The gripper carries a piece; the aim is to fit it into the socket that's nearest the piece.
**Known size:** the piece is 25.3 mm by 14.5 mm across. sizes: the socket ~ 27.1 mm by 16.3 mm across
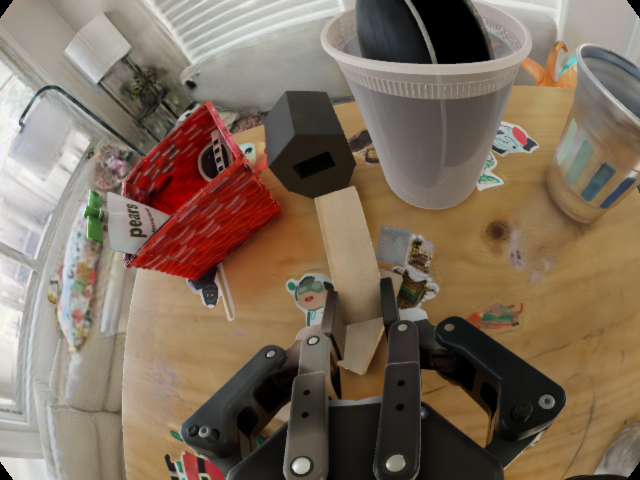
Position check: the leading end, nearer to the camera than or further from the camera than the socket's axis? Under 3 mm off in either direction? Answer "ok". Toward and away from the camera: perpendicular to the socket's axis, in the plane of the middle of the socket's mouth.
ok

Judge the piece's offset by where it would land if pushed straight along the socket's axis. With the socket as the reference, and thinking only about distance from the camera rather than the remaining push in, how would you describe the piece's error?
Closer to the camera than the target

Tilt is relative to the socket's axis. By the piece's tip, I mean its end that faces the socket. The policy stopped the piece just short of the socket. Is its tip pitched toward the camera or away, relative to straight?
Its tip is pitched toward the camera.

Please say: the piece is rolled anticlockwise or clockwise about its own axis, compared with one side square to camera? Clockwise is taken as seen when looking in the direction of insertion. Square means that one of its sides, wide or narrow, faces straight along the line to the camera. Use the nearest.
Anticlockwise
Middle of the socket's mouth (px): (314, 165)
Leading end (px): (336, 195)
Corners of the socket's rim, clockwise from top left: (291, 166), (328, 150), (335, 165), (301, 179)
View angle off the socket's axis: 46.6°
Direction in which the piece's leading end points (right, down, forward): [-0.20, -0.94, 0.28]
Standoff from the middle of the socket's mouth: 3.16 cm
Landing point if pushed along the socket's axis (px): (326, 160)
